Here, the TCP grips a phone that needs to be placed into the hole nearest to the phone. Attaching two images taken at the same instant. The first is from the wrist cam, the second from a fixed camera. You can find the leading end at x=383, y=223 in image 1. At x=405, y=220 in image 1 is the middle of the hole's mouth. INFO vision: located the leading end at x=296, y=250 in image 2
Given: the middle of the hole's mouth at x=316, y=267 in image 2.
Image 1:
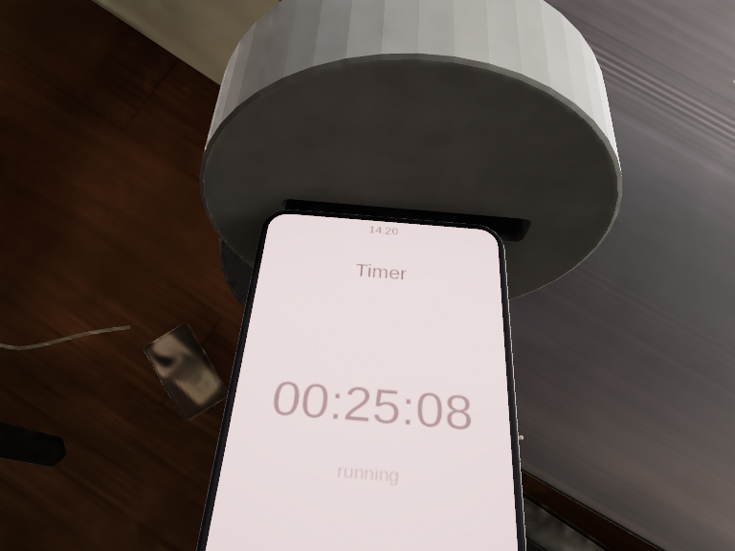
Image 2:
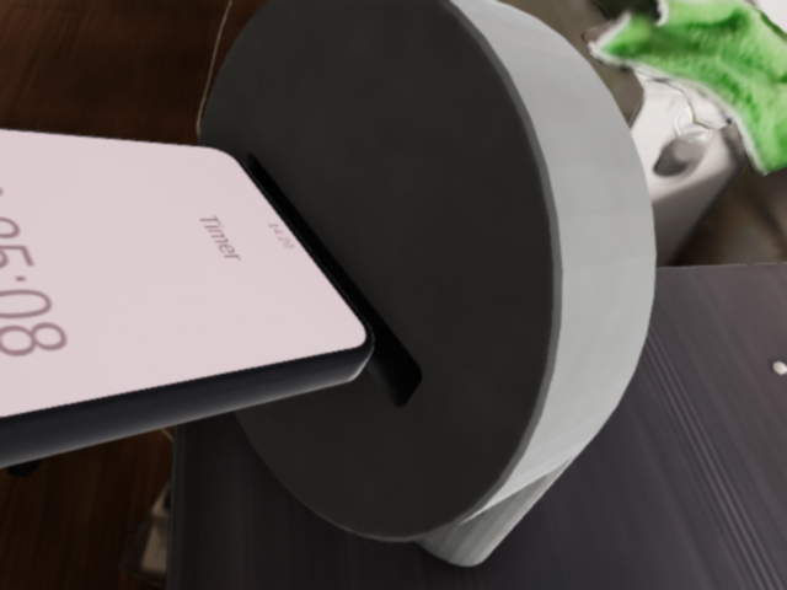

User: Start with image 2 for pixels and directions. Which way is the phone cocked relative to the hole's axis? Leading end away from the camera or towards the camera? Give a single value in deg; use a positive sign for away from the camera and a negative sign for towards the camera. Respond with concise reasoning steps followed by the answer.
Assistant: Leading end at x=296, y=250
50 mm back along its center line: x=72, y=260
If it were straight, that would be at x=71, y=271
The difference has a component of 2.7 px towards the camera
At about 1.71 px/mm, that's 2.7 / 1.71 = 1.6 mm
Its rear end leans asin(1.6 / 50) = 2° that way, so its leading end points away from the camera
Final answer: 2
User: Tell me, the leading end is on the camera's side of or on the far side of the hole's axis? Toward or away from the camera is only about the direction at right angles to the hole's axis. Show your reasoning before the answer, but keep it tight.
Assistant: Image 2: leading end at x=296, y=250, hole at x=316, y=267
Image 1: leading end at x=383, y=223, hole at x=405, y=220
Let g be the gap along the axis, d the offset away from image 2's camera, and s the offset downward in image 2
s ≈ -4.5 mm
In image 2 it looks 4.2 mm out along the axis: 0.81 g + 0.59 d + 0.01 s = 4.2
In image 1 it looks -6.9 mm across the axis (right is positive): -0.77 d + 0.64 s = -6.9
Solving: g = 1.4 mm, d = 5.2 mm
Final answer: far side
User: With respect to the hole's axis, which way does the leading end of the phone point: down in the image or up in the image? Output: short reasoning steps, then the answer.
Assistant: Leading end at x=296, y=250
50 mm back along its center line: x=72, y=260
If it were straight, that would be at x=71, y=271
The difference has a component of 10.8 px up in the image
At about 5.5 px/mm, that's 10.8 / 5.5 = 2.0 mm
Its rear end leans asin(2.0 / 50) = 2° that way, so its leading end points down in the image
Final answer: down
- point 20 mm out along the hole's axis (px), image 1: x=403, y=274
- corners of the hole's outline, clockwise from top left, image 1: x=281, y=198, x=533, y=219, x=522, y=242, x=283, y=222
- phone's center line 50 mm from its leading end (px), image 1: x=374, y=367
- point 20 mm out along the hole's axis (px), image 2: x=240, y=276
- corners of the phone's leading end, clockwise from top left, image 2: x=239, y=154, x=382, y=336, x=364, y=365, x=229, y=183
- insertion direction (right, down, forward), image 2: [0.72, -0.13, 0.68]
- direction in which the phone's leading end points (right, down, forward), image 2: [0.70, -0.09, 0.71]
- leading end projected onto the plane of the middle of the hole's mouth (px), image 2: x=301, y=249
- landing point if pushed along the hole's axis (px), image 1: x=383, y=220
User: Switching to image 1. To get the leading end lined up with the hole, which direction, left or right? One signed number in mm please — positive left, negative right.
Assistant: -6.9
